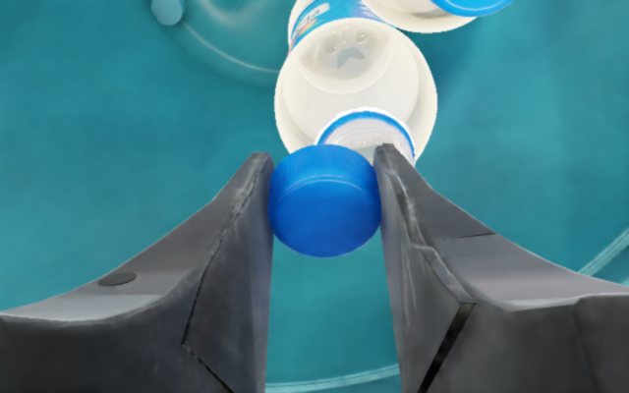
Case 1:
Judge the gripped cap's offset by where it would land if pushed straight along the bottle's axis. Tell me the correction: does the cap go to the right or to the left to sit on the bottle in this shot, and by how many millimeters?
To the right, 12.8 millimeters

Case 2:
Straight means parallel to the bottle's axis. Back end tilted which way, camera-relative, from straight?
Away from the camera.
